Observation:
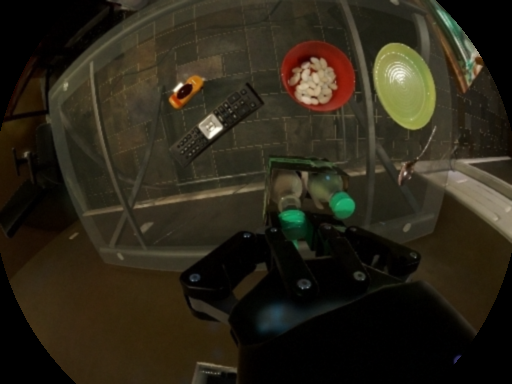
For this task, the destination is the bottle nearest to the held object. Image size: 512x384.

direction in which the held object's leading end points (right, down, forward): [0.00, -0.77, 0.64]
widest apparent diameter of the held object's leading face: 29 px
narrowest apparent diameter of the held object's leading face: 15 px
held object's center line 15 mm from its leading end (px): (292, 232)
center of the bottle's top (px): (291, 211)
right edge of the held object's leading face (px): (305, 215)
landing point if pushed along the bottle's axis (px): (287, 203)
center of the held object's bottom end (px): (290, 217)
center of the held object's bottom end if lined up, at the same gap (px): (294, 227)
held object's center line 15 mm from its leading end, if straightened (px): (292, 227)
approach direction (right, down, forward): [0.05, -0.39, 0.92]
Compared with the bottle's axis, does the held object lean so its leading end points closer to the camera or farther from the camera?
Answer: closer
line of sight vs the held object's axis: 59 degrees
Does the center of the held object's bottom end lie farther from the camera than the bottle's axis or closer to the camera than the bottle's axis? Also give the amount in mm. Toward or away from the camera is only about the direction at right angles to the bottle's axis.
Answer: closer, 11.0 mm
